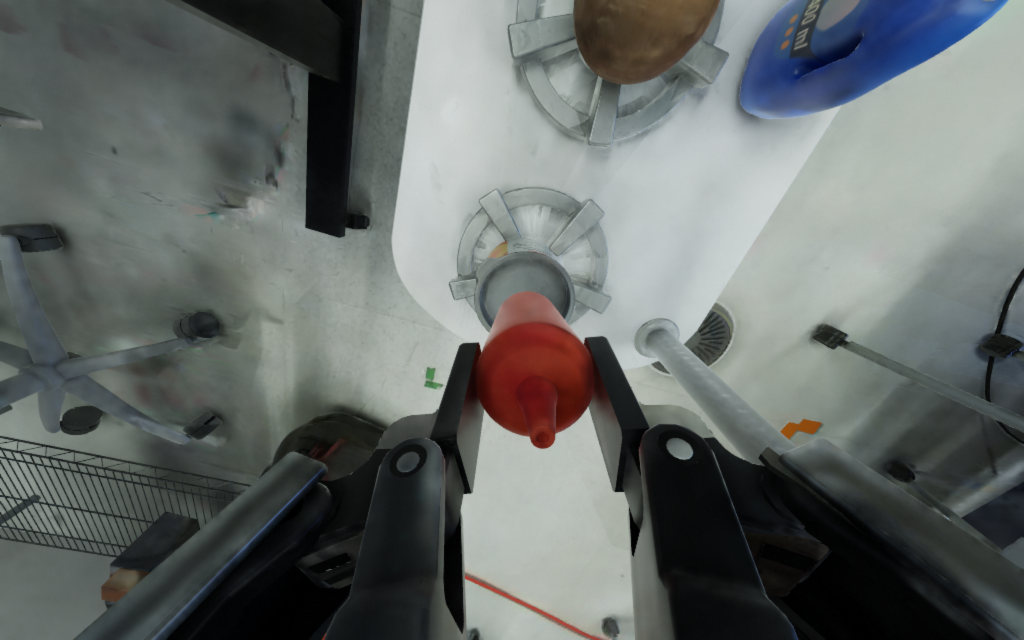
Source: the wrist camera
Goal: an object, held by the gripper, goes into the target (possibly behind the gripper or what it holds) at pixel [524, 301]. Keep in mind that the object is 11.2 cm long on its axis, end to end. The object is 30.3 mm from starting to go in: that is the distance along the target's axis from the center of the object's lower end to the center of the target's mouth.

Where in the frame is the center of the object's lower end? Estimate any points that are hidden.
(527, 321)
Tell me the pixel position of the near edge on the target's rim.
(520, 257)
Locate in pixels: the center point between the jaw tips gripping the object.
(533, 362)
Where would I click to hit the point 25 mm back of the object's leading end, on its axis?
(528, 331)
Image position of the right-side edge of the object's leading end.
(557, 318)
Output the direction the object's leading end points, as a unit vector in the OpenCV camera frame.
[0.02, -0.20, 0.98]
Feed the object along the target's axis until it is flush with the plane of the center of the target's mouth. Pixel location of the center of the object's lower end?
(525, 301)
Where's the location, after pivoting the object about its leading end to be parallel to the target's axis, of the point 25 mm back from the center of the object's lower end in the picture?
(528, 343)
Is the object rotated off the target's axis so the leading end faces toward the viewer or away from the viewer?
away
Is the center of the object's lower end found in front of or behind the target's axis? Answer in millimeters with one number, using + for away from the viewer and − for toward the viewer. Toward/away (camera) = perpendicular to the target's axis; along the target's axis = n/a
0
